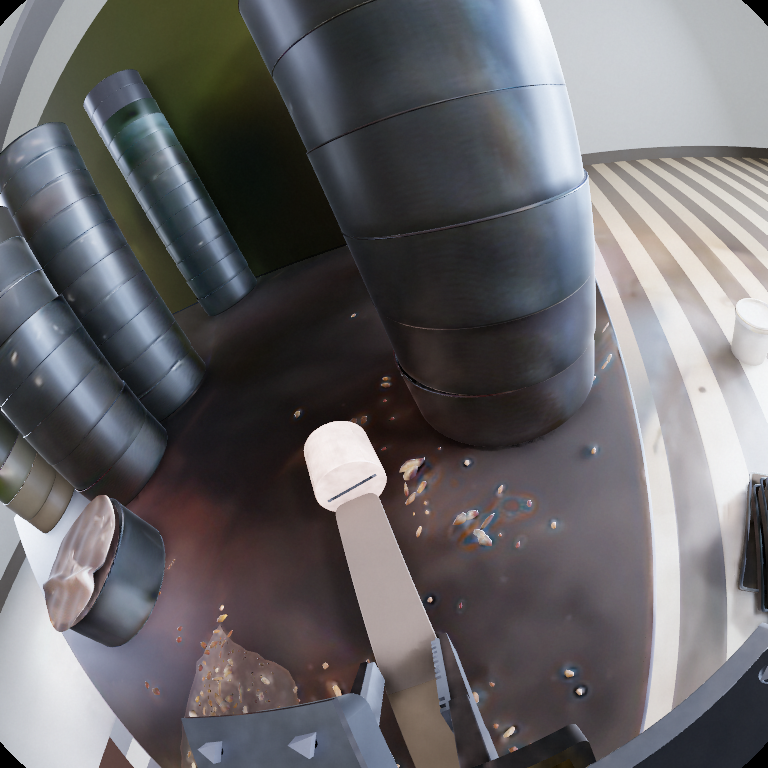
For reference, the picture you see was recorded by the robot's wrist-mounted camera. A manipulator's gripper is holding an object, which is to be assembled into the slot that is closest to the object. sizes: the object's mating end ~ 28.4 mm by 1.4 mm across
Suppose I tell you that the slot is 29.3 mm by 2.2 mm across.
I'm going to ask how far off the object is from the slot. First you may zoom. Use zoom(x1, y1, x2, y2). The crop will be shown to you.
zoom(280, 420, 550, 690)
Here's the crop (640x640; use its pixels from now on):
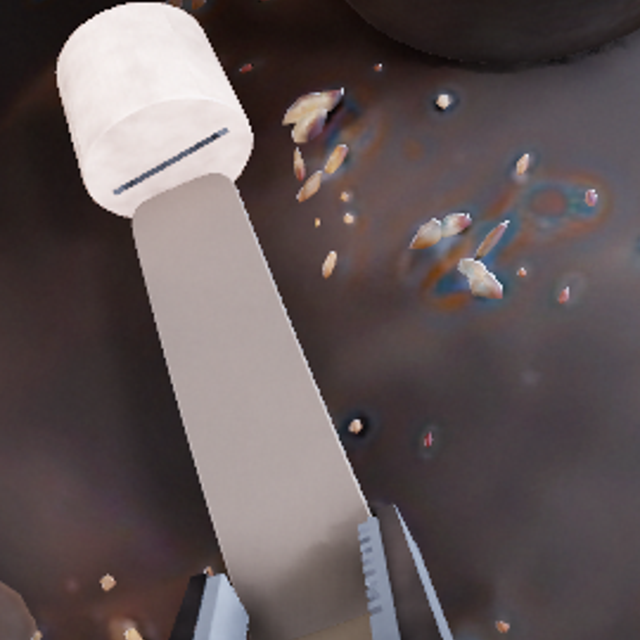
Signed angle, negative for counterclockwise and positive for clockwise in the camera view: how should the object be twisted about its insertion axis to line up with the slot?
-6°
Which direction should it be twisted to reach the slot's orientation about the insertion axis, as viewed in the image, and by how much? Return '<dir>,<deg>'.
counterclockwise,6
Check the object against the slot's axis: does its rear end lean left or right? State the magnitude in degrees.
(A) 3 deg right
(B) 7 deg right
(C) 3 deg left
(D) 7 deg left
C
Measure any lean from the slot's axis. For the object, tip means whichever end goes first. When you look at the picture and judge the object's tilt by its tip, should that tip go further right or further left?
The tip should go further left.
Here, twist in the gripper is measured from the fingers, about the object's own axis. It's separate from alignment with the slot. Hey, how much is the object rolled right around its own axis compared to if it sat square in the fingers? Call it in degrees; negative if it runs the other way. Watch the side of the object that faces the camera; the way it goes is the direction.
1
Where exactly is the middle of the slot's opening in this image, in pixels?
(170, 162)
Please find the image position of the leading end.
(177, 186)
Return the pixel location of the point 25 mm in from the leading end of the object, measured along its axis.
(201, 264)
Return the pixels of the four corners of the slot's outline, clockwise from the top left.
(120, 186), (216, 132), (219, 137), (124, 190)
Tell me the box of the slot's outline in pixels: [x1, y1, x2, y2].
[120, 132, 219, 190]
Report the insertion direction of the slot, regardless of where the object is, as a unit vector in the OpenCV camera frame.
[-0.33, -0.50, 0.80]
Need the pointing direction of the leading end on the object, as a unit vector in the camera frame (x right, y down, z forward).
[-0.29, -0.52, 0.81]
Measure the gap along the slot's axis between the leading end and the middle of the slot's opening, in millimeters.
9
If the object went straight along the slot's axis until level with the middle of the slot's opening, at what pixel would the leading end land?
(167, 162)
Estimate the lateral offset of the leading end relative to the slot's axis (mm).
1
